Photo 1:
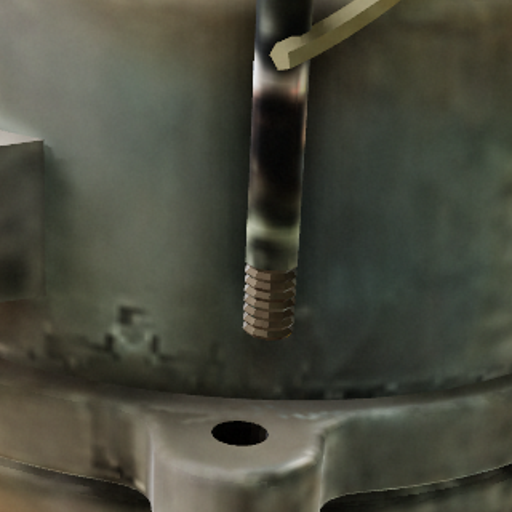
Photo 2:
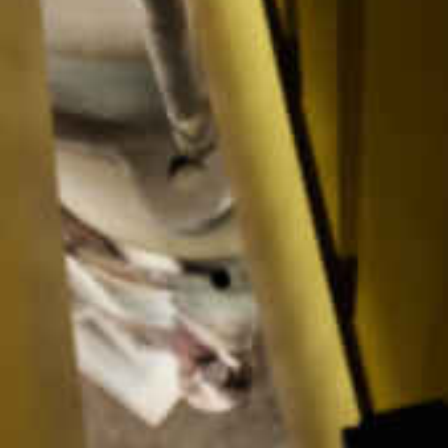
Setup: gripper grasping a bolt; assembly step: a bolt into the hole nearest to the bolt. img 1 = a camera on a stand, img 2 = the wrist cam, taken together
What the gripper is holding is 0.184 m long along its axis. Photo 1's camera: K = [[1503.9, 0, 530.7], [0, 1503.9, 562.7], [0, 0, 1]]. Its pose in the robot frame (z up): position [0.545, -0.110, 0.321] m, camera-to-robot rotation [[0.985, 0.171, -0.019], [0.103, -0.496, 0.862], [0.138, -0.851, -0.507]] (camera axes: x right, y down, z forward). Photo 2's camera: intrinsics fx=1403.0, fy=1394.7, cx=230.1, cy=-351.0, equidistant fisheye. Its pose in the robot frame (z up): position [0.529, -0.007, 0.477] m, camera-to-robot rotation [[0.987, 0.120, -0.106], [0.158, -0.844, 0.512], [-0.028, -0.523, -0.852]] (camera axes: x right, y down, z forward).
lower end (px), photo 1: [268, 332]
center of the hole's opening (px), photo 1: [239, 433]
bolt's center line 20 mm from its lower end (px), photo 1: [277, 139]
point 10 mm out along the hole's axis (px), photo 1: [243, 346]
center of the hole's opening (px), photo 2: [186, 171]
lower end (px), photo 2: [196, 145]
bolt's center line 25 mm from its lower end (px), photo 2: [187, 108]
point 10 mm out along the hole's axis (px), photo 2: [183, 160]
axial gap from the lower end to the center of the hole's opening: 10.8 mm
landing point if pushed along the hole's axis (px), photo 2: [200, 157]
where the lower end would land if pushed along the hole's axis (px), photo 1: [263, 425]
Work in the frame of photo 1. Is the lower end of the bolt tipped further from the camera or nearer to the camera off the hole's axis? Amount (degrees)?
1 deg nearer
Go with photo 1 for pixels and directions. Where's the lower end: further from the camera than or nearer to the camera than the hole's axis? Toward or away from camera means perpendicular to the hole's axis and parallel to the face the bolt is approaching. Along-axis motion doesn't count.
further
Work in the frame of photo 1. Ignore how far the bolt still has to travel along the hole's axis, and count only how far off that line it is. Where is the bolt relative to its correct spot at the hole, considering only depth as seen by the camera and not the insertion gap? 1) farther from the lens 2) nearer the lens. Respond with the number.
1
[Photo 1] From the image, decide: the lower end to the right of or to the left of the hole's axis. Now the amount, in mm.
2.4 mm right
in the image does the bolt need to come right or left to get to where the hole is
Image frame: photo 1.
left
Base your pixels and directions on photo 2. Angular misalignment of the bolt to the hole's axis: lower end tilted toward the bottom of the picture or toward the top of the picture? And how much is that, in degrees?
1 deg down
